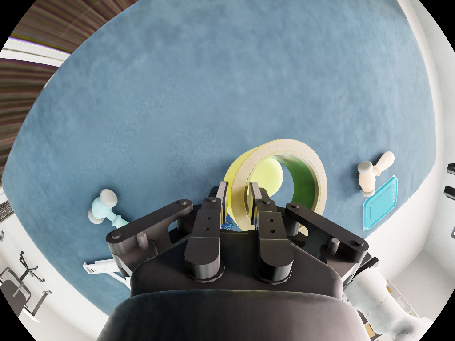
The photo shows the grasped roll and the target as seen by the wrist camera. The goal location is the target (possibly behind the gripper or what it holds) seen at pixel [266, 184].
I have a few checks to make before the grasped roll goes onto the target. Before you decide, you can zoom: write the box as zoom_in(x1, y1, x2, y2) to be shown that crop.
zoom_in(190, 100, 340, 250)
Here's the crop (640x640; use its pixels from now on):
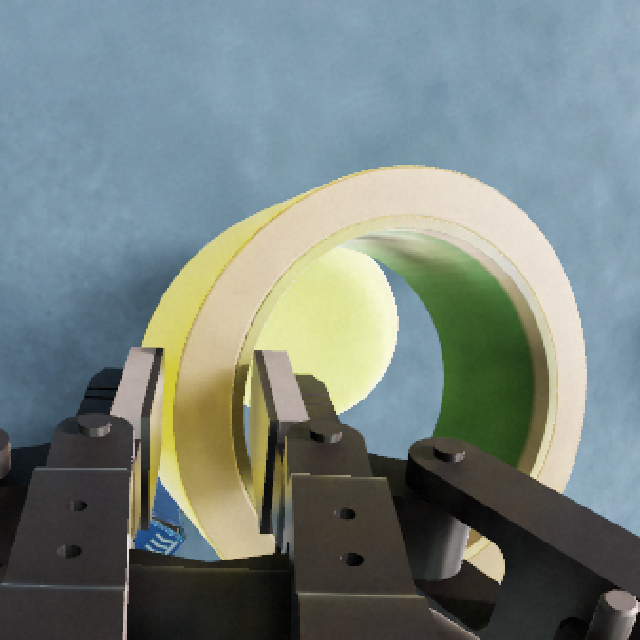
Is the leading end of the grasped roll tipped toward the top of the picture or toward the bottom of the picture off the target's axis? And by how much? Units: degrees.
18° down
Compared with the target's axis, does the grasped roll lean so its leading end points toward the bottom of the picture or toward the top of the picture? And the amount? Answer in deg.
18° down
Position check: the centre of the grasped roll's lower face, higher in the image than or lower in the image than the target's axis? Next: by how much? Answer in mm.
0.3 mm higher
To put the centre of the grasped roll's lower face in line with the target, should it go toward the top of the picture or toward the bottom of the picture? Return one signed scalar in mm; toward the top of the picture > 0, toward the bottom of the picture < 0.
-0.3
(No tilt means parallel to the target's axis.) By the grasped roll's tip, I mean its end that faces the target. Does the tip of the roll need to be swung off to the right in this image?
Yes.
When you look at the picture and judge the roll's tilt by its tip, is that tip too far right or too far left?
The tip is too far left.
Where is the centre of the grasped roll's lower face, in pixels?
(326, 383)
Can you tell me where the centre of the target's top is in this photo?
(326, 360)
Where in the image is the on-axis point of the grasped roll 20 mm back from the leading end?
(356, 390)
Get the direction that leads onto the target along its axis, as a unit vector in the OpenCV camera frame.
[-0.08, -0.30, 0.95]
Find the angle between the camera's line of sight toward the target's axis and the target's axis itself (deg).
28
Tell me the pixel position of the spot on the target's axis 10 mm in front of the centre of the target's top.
(336, 373)
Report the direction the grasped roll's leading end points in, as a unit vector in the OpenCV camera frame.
[-0.17, 0.01, 0.98]
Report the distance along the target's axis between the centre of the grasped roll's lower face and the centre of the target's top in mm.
17.1 mm
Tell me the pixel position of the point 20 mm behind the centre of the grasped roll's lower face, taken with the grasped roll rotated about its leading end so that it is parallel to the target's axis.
(347, 415)
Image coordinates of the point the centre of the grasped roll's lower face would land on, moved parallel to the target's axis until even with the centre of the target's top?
(309, 360)
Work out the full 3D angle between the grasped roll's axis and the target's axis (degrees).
19
